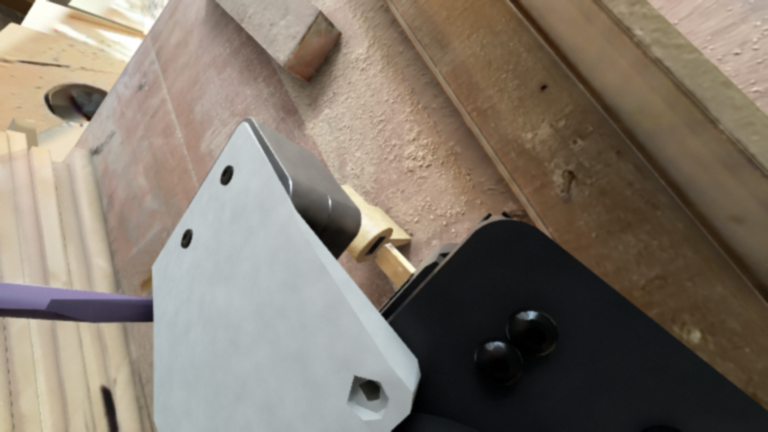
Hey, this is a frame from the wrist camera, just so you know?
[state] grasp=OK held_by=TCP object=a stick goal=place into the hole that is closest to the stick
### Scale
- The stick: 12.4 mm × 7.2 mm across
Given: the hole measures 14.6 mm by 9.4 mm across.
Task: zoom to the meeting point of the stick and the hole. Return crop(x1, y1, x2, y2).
crop(340, 200, 440, 300)
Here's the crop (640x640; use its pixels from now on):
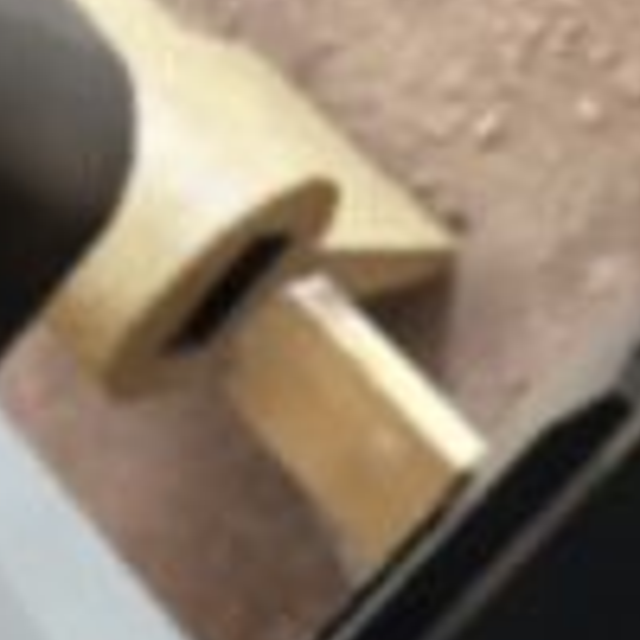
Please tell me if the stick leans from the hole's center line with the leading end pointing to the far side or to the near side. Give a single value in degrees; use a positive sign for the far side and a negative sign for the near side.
+0.3
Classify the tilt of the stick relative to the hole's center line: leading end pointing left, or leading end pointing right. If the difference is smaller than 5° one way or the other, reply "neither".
neither
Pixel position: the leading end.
(260, 323)
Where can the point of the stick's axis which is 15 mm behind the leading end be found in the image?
(378, 446)
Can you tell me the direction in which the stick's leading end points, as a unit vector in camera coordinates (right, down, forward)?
[-0.67, -0.66, 0.34]
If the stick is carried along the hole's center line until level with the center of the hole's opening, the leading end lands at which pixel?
(225, 287)
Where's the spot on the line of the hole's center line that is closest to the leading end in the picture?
(261, 329)
